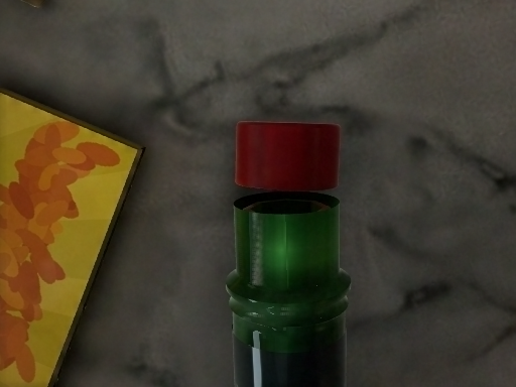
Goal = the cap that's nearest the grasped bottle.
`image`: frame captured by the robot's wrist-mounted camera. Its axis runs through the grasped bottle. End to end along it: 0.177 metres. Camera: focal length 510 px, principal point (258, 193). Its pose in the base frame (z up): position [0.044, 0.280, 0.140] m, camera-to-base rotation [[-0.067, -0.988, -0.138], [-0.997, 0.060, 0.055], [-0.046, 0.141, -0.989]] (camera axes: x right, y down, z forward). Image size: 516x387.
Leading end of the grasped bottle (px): (286, 201)
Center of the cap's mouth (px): (286, 183)
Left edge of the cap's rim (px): (237, 182)
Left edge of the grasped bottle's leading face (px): (233, 202)
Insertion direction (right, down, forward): [0.03, -0.99, -0.14]
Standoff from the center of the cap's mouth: 2.7 mm
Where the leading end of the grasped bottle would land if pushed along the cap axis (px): (286, 189)

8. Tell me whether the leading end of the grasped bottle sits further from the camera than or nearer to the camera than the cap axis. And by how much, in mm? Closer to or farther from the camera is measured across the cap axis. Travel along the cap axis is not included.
9.0 mm nearer

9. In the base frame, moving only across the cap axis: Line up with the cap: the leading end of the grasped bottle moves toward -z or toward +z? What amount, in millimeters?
9.0 mm -z

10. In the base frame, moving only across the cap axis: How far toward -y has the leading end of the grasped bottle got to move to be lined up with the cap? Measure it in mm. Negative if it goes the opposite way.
0.0

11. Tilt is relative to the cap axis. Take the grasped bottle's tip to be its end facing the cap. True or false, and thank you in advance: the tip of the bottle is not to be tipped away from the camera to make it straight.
False

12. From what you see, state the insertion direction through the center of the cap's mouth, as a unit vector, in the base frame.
[1.00, -0.09, 0.00]

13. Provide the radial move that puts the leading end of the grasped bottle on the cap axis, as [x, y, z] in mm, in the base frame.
[0.0, 0.0, -9.0]

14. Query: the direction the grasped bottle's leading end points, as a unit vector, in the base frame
[1.00, -0.04, 0.06]
